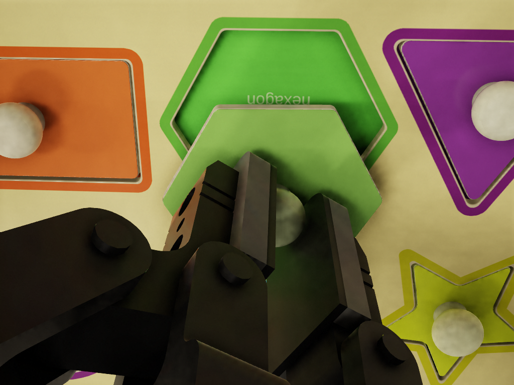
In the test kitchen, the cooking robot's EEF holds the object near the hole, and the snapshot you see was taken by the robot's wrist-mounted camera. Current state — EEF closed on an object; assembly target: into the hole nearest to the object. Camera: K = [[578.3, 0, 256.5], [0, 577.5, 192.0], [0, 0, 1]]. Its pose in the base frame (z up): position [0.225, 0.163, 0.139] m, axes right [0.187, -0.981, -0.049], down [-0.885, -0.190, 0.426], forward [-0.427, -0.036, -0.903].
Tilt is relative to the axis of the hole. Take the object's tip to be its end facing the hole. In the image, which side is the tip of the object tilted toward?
Left

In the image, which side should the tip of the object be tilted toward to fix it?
Right

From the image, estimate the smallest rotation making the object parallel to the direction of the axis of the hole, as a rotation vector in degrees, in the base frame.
[-5, 1, 0]

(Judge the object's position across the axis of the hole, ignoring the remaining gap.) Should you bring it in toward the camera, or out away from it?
In toward the camera

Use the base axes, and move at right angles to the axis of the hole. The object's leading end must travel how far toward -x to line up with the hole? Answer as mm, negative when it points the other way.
-13

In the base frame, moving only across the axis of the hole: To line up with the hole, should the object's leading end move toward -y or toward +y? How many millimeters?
+y, 2 mm

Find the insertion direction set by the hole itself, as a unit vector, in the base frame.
[0.00, 0.00, -1.00]

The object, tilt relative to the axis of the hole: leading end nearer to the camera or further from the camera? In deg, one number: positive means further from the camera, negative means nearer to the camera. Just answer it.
-1
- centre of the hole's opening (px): (278, 125)
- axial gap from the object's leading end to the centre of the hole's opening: 12 mm
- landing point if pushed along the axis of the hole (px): (273, 174)
